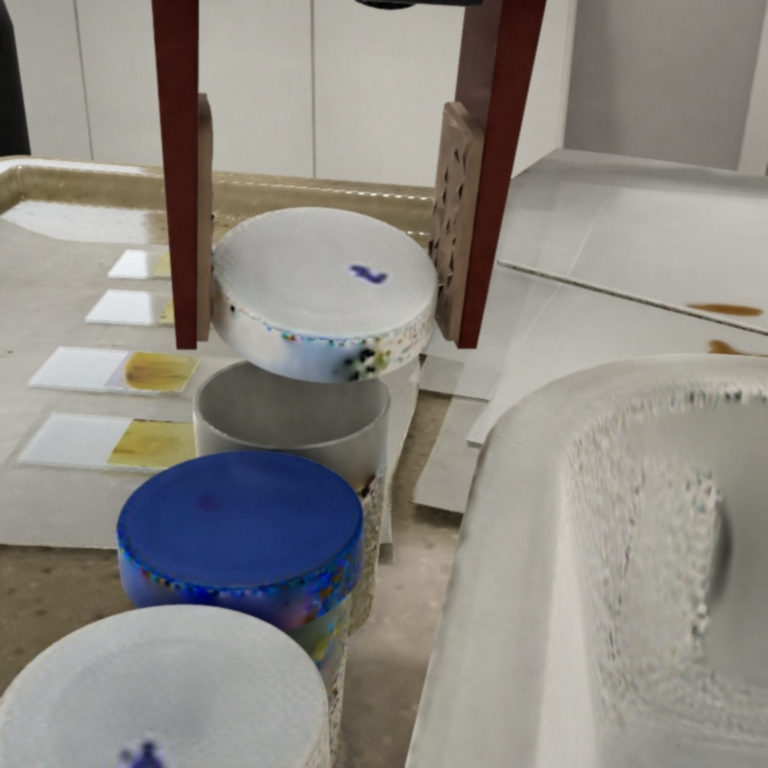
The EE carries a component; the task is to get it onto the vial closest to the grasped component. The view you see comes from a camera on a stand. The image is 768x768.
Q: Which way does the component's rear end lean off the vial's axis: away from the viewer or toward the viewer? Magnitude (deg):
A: Toward, 13°

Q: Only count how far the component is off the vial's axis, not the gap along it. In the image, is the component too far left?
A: No

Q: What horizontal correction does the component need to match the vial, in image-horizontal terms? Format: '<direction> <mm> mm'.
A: left 6.0 mm

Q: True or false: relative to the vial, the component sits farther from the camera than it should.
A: True

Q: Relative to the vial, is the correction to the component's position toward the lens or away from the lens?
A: Toward the lens

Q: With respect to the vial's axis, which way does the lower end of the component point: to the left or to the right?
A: Left

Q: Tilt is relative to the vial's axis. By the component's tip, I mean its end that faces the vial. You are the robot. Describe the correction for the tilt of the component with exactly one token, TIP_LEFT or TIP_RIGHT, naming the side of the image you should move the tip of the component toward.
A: TIP_RIGHT

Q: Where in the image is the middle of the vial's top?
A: (292, 396)

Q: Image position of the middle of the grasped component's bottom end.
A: (321, 310)

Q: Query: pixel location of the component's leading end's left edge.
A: (207, 303)

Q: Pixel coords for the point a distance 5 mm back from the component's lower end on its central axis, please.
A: (323, 288)

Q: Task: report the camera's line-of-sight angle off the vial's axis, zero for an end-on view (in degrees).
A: 61°

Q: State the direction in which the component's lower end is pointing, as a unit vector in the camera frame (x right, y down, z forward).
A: [-0.12, 0.75, 0.65]

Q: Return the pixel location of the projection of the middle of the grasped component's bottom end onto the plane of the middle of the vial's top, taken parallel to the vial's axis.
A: (322, 392)

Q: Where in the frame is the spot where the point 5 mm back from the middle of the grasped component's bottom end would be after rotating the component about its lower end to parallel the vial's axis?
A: (321, 285)
